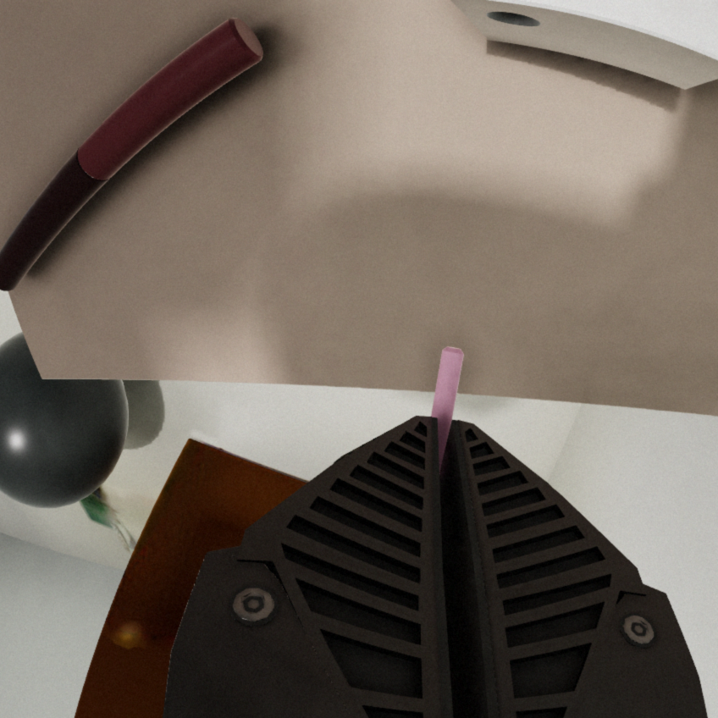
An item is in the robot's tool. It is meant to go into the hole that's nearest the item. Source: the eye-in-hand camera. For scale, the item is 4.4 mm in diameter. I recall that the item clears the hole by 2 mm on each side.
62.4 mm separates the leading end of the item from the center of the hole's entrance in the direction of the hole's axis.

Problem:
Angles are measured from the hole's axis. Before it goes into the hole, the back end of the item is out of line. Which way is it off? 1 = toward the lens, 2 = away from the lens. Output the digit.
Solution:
1

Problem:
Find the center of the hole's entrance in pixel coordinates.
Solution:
[513, 19]

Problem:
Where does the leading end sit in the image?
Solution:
[453, 347]

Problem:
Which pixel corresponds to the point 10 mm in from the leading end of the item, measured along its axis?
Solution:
[445, 396]

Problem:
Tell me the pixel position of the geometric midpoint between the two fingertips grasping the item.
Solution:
[432, 477]

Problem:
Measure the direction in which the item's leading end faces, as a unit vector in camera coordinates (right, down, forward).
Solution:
[0.16, -0.95, -0.27]

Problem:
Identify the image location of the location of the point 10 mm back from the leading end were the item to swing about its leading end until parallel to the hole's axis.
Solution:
[446, 387]

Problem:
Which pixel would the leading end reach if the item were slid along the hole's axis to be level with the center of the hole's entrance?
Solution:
[510, 19]
